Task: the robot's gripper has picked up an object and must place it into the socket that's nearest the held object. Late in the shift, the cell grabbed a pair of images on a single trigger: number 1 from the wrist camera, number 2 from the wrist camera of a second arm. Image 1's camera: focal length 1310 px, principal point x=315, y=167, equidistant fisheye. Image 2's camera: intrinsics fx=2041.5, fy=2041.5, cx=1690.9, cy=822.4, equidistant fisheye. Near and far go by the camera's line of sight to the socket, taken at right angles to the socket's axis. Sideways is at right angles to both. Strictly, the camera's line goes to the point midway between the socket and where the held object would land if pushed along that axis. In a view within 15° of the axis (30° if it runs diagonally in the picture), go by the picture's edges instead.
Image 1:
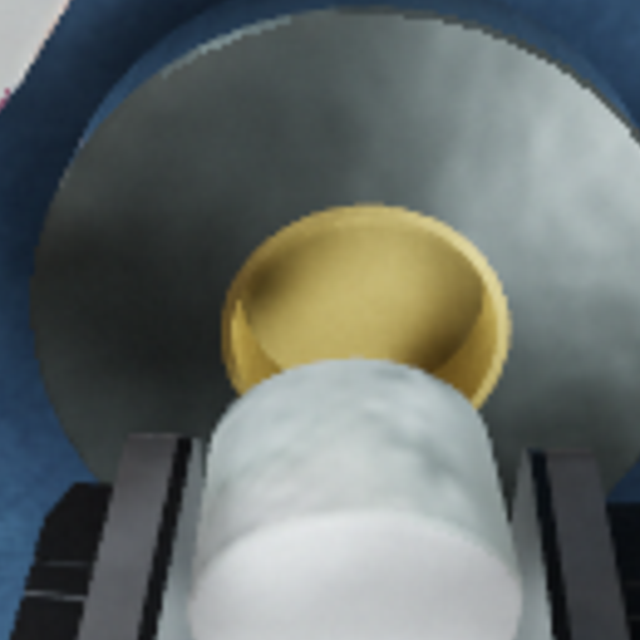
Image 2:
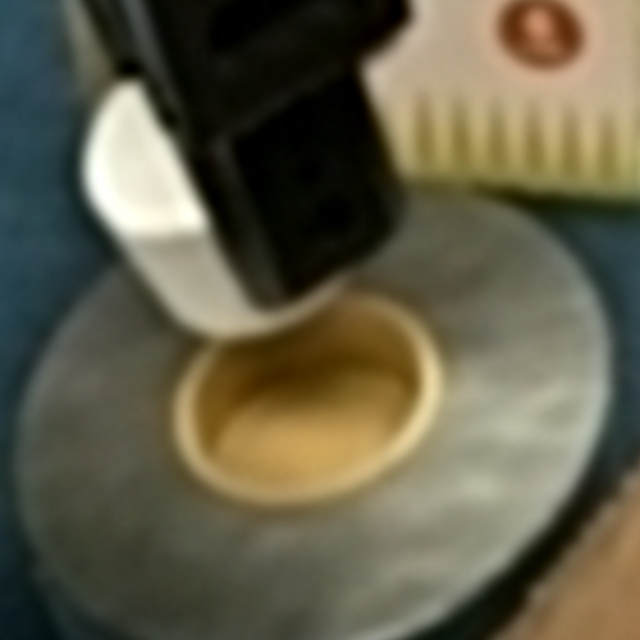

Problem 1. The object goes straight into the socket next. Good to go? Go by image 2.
No. Tilt the object's rear end 12° right and 5° away from the camera, pivoting on its leading end. Move the object 1 mm right and 2 mm towards the camera. Then push it straight in.
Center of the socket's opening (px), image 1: x=365, y=337
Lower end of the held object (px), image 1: x=349, y=456
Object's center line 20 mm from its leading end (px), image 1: x=355, y=600
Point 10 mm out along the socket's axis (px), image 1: x=367, y=377
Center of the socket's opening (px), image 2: x=306, y=392
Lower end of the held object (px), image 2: x=268, y=235
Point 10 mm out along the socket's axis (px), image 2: x=295, y=341
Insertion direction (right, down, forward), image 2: [-0.36, 0.50, 0.79]
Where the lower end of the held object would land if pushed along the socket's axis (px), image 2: x=298, y=381
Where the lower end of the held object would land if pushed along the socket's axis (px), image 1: x=346, y=337
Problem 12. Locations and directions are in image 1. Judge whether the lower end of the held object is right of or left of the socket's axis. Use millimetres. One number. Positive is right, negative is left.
-2
